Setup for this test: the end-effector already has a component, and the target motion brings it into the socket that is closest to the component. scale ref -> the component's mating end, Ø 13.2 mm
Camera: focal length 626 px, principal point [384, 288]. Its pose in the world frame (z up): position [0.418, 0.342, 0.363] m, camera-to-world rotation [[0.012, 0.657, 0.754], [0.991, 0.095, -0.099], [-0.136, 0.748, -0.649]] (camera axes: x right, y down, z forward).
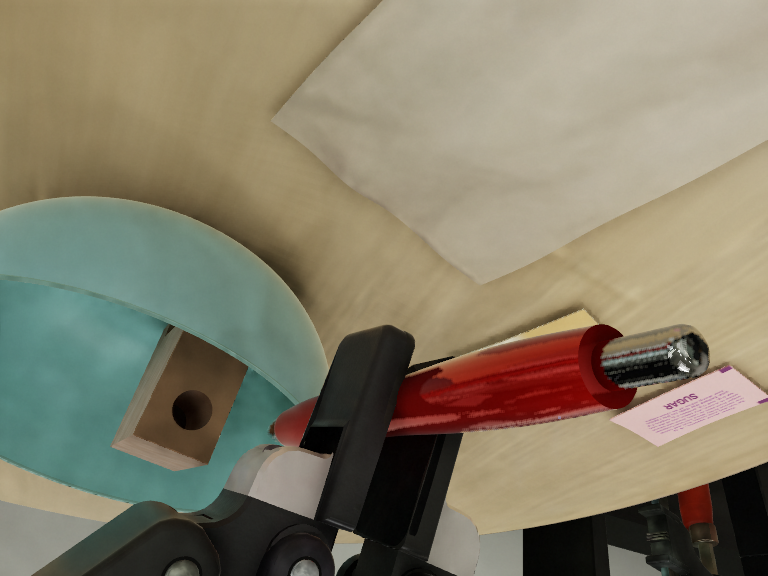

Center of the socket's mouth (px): [192, 410]
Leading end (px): [273, 432]
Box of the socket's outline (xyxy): [172, 390, 212, 430]
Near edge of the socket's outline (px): [173, 416]
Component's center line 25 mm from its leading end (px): [305, 425]
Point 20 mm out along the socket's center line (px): [207, 402]
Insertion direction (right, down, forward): [-0.51, 0.28, 0.81]
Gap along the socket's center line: 57.0 mm
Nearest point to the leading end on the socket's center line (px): [242, 385]
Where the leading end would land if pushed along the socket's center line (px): [217, 447]

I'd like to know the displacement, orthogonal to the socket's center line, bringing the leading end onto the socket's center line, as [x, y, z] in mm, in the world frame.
[-9.8, -10.1, -8.6]

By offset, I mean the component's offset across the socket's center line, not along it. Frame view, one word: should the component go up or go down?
up

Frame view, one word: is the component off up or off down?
down

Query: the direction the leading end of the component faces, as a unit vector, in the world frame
[0.79, -0.54, -0.28]

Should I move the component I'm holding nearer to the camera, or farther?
I should move it nearer.

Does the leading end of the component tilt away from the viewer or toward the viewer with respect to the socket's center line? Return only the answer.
Away

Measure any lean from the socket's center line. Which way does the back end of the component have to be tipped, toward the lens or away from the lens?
Away from the lens

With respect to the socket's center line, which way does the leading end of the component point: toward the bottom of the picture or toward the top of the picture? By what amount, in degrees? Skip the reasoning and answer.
1° up
